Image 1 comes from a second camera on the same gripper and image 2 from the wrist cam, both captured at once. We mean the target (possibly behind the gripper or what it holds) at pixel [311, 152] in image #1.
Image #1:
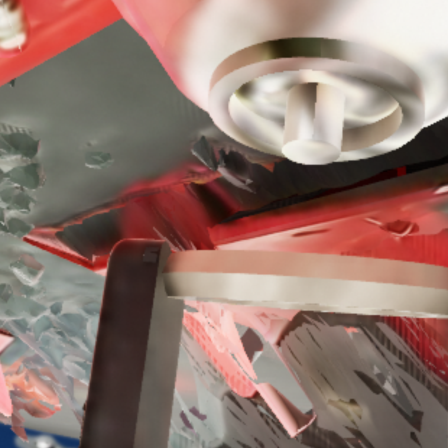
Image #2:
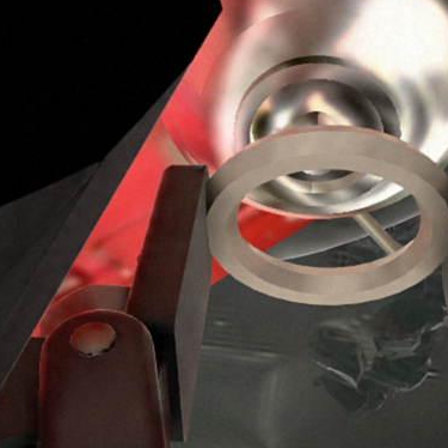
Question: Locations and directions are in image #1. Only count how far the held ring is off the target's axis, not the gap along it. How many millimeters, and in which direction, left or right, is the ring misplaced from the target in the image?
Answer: 2 mm, right
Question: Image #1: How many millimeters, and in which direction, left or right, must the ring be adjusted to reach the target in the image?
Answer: 2 mm, left
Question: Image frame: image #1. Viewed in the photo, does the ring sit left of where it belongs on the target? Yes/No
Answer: No
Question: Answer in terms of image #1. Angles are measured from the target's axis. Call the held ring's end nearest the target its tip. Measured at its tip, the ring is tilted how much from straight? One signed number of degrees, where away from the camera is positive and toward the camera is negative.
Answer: -14°
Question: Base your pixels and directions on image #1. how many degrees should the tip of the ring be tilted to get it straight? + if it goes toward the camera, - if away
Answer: -14°
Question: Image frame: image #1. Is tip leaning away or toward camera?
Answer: toward
